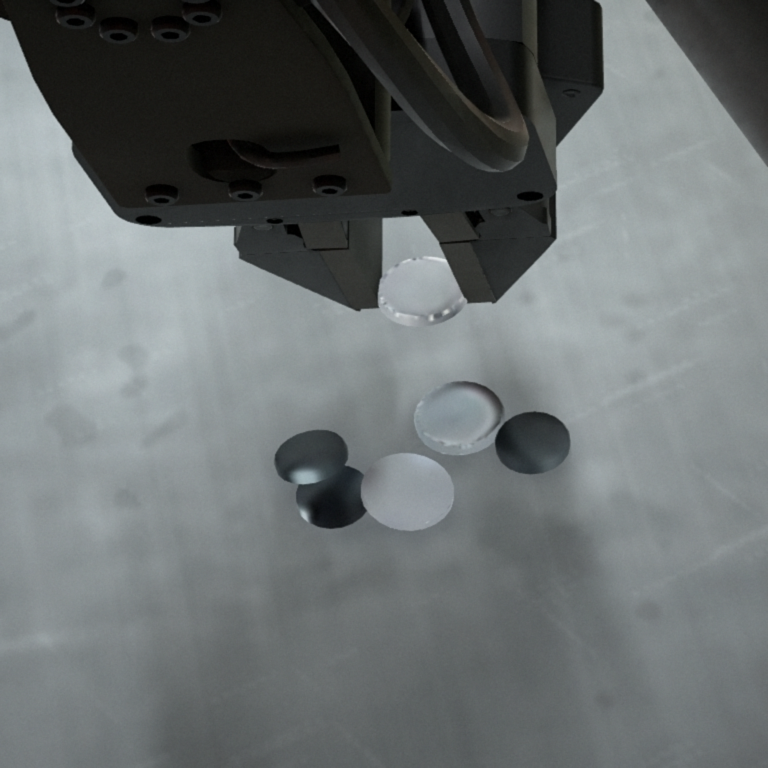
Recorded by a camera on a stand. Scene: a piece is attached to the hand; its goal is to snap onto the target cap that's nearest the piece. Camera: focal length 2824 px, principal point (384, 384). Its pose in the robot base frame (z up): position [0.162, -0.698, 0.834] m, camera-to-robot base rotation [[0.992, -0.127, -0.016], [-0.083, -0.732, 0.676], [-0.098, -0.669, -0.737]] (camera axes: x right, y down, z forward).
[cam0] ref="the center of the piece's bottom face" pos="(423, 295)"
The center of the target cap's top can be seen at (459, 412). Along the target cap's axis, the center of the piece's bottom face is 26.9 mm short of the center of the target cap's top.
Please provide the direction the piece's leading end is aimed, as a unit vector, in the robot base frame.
[0.01, -0.07, -1.00]
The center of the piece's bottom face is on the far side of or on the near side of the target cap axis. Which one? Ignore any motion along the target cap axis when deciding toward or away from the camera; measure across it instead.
Far side
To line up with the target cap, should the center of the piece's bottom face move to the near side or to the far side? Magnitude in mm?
Near side, 9.5 mm
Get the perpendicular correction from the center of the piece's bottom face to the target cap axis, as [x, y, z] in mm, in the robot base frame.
[4.4, -9.5, 0.0]
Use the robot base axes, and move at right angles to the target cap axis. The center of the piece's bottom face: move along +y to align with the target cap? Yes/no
No
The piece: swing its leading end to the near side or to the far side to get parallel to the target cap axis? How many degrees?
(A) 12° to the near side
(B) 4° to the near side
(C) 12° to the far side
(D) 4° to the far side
D
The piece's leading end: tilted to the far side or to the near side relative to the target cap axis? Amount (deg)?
Near side, 4°
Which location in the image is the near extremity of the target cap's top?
(463, 446)
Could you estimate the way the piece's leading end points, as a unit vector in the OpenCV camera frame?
[0.11, 0.72, 0.69]
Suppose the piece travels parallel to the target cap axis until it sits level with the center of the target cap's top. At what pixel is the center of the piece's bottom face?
(434, 382)
